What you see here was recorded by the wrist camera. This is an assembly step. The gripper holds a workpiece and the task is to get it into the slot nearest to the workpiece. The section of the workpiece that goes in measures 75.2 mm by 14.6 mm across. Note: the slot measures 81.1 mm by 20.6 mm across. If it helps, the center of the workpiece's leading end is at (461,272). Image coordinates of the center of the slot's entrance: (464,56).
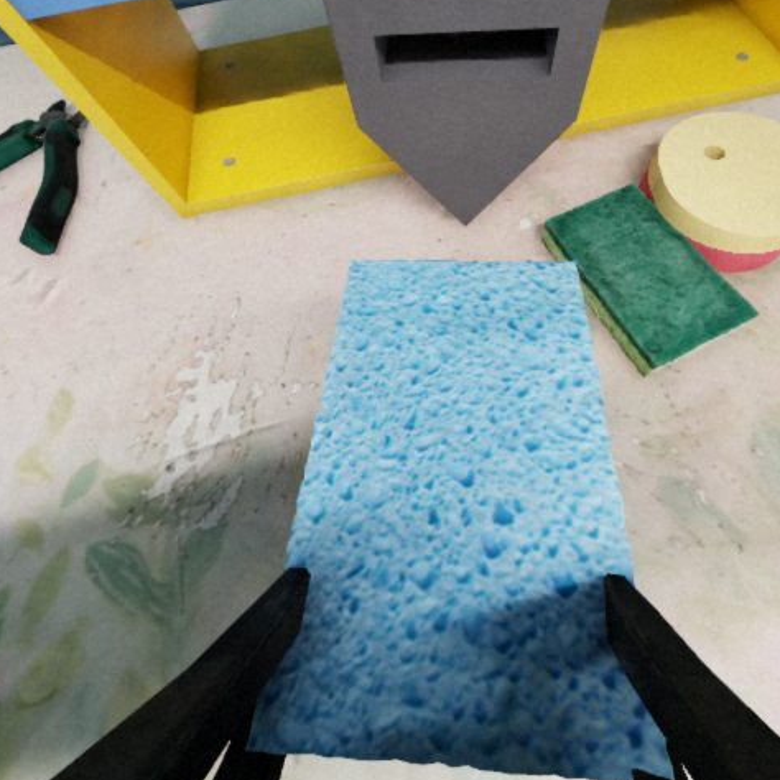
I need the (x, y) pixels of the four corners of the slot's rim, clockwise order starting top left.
(373,35), (559,27), (550,76), (382,82)

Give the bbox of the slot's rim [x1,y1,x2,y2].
[373, 27, 559, 82]

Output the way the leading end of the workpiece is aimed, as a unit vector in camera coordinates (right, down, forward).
[0.04, -0.85, 0.53]

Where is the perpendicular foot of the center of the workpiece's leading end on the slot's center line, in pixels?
(461,267)

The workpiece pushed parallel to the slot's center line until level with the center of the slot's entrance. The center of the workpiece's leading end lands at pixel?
(464,63)

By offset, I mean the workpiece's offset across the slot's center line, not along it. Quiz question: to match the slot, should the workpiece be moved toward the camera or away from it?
Toward it

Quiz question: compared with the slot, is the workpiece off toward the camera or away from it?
Away from it

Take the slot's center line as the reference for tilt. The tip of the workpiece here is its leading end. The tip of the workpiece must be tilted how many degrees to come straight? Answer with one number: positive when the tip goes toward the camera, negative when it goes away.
+8°

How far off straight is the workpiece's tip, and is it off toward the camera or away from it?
8°, away from the camera
